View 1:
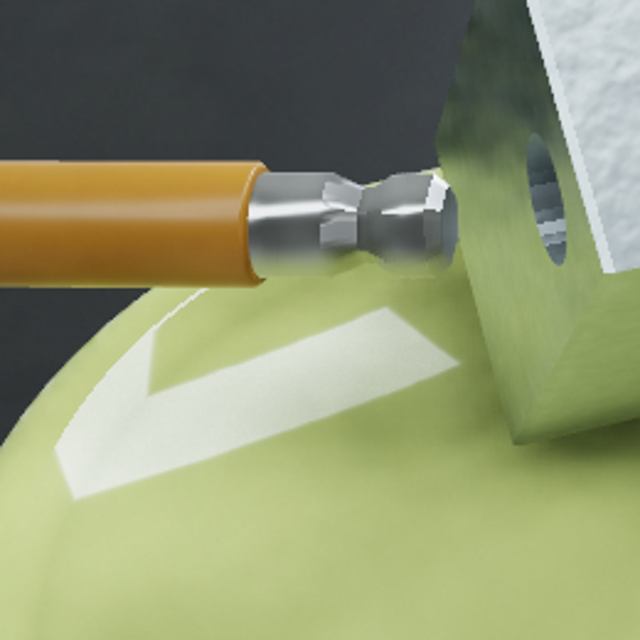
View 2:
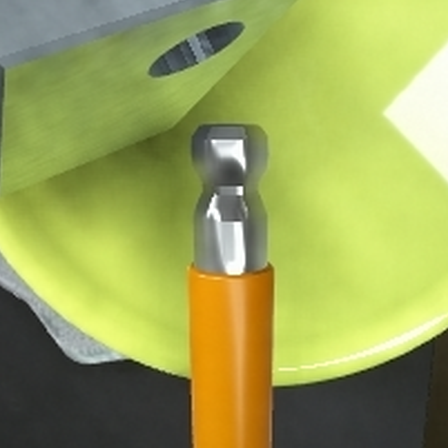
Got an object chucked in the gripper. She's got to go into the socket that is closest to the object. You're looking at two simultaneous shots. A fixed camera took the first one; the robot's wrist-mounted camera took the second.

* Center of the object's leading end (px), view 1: [451, 225]
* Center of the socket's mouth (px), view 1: [546, 199]
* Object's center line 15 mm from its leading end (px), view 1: [208, 224]
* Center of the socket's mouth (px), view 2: [196, 50]
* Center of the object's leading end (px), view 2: [229, 124]
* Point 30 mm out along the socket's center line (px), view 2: [347, 385]
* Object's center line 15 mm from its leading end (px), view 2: [230, 301]
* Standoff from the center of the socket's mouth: 0.59 cm
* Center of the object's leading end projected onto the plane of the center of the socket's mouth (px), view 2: [197, 52]
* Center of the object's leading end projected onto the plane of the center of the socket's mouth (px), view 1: [546, 206]
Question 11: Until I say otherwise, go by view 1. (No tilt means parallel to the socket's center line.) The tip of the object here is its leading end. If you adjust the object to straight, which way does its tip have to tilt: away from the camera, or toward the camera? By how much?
Away from the camera, 23 degrees
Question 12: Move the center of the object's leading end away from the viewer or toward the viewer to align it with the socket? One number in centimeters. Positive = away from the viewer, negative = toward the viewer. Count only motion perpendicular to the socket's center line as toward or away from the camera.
-0.03
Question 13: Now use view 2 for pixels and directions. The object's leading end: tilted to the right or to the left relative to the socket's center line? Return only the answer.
Right
